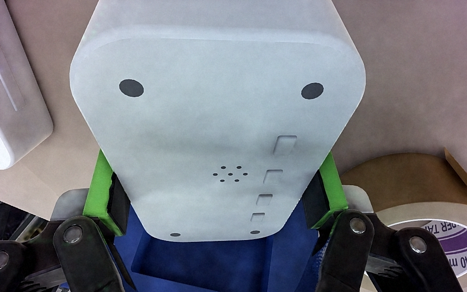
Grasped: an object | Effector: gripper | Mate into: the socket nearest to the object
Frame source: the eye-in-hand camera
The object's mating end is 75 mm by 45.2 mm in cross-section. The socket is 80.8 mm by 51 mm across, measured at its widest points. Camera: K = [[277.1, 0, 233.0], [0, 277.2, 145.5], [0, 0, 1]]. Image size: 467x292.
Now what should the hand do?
Tilt the object's back end 7 degrees toward the bottom of the picture, pivoting on its leading end. Turn it 14 degrees clockwise, as seen from its back end. Move the object 3.4 mm to the left and 20.9 mm toward the bottom of the picture. Then guide it straight in.
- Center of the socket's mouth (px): (207, 241)
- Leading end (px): (214, 206)
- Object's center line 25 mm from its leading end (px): (215, 188)
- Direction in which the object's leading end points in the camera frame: [-0.07, 0.59, 0.81]
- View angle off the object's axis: 24 degrees
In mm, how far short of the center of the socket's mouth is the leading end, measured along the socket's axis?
Can't tell exactly from nearly end-on: probably 0 to 20 mm. A side view would help.
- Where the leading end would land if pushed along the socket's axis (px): (214, 208)
